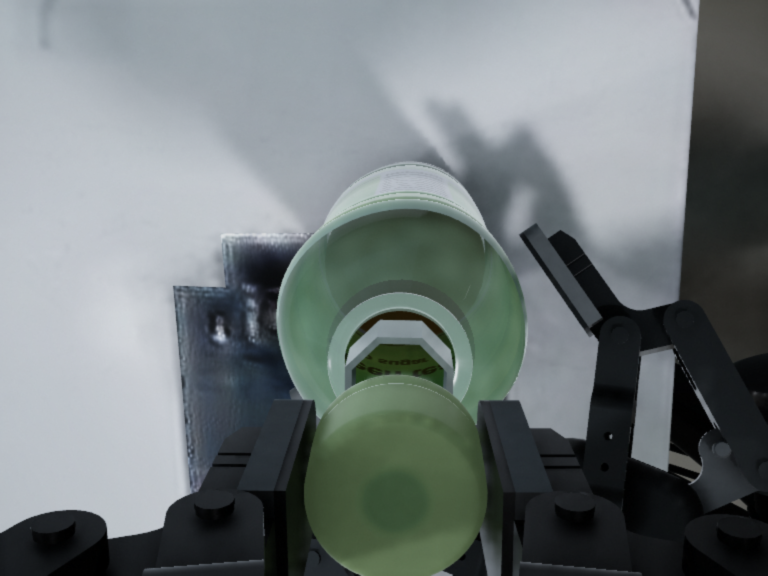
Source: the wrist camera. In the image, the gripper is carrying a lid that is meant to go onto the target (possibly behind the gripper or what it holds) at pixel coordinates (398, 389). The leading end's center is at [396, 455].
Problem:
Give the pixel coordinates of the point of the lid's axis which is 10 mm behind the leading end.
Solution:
[395, 479]
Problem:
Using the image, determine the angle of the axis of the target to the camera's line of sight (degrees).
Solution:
18
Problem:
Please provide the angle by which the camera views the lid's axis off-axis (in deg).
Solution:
23
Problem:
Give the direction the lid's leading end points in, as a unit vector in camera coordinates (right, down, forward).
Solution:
[0.03, -0.22, 0.98]
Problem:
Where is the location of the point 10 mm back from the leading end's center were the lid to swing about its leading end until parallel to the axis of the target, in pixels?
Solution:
[395, 479]
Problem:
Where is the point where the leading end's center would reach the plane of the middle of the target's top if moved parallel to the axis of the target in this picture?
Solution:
[399, 397]
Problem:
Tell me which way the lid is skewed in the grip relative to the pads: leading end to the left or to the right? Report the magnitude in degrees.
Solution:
0 degrees
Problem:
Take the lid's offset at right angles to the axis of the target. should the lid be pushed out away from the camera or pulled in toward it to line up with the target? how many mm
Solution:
pulled in toward the camera, 1.5 mm
